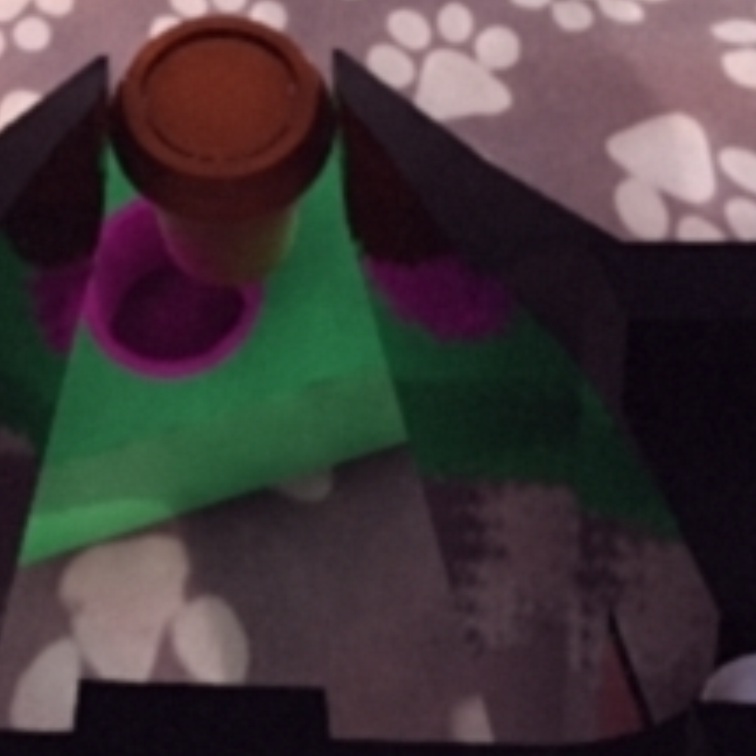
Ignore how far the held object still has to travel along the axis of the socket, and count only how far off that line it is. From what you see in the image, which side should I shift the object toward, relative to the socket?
The left
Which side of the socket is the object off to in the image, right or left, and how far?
Right, 10 mm
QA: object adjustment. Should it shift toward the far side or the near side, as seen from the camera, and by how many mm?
Near side, 2 mm
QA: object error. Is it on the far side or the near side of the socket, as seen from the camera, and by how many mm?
Far side, 2 mm
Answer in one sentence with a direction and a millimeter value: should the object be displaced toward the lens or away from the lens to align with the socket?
It should be displaced 2 mm toward the lens.
